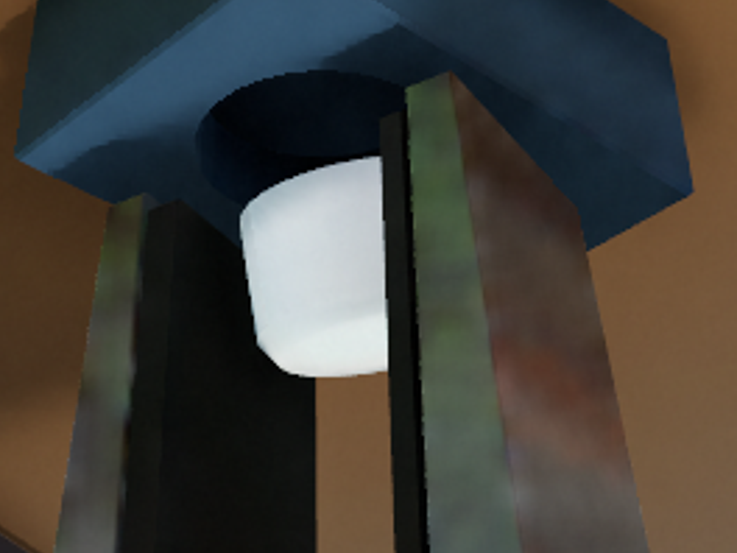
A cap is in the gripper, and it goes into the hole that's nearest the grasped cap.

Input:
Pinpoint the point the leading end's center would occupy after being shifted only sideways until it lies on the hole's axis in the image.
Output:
(321, 206)
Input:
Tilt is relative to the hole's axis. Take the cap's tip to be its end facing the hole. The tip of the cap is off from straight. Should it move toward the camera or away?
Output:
away
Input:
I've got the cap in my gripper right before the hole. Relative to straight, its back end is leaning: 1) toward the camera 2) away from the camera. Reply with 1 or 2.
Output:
2
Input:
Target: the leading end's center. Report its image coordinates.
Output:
(360, 203)
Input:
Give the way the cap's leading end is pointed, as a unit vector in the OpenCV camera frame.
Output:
[-0.18, -0.86, 0.48]
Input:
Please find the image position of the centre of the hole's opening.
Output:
(321, 150)
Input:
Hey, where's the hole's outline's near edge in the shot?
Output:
(319, 70)
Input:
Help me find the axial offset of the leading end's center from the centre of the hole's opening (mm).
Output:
6 mm
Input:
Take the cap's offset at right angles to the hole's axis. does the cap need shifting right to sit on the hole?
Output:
no
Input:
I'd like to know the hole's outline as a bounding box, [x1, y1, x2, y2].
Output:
[194, 71, 447, 221]
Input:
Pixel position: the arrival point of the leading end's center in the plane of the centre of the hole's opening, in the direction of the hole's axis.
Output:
(359, 147)
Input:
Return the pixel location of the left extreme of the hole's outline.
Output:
(193, 151)
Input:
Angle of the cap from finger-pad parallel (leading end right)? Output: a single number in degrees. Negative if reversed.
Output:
0
